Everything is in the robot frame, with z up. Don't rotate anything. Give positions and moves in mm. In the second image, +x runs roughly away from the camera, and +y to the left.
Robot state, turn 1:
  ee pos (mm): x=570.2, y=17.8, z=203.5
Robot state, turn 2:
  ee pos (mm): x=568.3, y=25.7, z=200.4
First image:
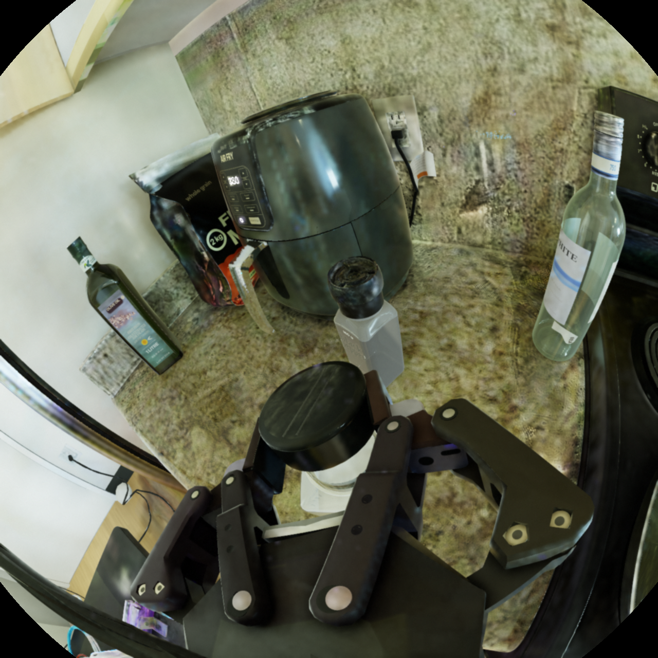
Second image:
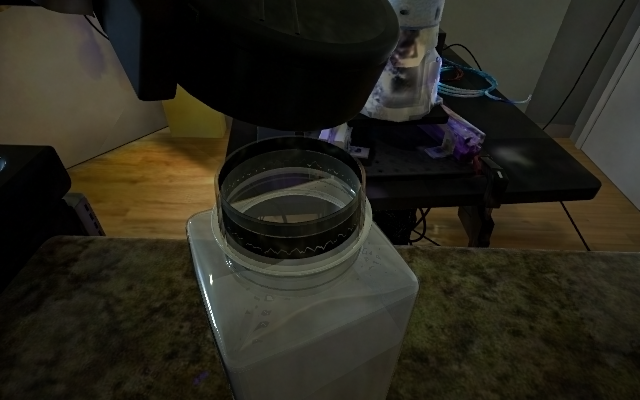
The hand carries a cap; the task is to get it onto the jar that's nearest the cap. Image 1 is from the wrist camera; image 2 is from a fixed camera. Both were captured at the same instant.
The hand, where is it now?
x=568.3, y=25.7, z=200.4
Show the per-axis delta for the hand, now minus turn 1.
x=-1.9, y=7.9, z=-3.1
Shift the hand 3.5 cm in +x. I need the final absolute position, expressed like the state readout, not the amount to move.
x=603.3, y=25.7, z=200.4
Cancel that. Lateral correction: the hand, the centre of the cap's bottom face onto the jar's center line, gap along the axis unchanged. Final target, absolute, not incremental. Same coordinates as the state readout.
x=568.6, y=21.6, z=200.4
